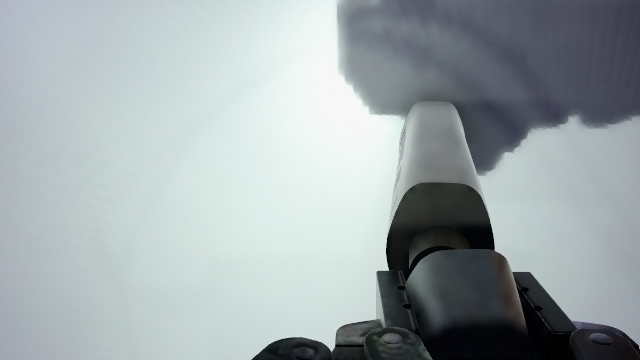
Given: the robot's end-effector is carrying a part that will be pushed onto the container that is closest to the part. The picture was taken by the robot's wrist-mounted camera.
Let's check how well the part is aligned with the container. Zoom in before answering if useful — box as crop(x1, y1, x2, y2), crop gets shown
crop(310, 120, 550, 360)
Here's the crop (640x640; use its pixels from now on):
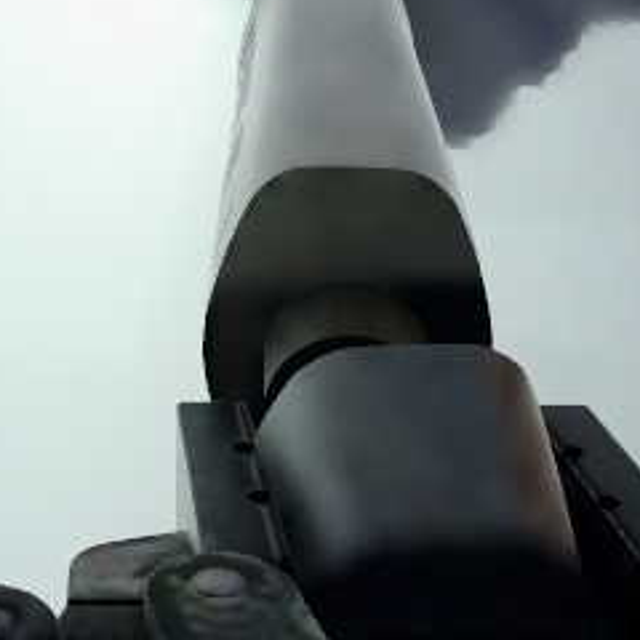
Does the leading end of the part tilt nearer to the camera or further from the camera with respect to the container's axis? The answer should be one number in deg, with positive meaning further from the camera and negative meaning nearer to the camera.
-17
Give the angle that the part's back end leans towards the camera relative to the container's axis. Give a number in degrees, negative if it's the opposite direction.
-17
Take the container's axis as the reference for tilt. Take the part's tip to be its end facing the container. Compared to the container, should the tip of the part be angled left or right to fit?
Right.
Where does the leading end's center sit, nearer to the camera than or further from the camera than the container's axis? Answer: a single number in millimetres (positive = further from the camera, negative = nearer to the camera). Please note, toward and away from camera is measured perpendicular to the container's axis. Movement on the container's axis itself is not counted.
+6
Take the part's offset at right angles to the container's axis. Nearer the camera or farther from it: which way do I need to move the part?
Nearer the camera.
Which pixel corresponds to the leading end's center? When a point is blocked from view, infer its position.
(389,502)
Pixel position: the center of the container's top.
(350,412)
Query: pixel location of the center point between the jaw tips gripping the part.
(373,494)
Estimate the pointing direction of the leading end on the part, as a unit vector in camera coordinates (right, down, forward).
[0.01, -0.62, 0.78]
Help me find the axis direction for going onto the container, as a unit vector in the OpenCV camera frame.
[0.15, -0.38, 0.91]
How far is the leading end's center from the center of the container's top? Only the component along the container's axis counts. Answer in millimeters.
8 mm
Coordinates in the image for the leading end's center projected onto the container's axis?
(353,454)
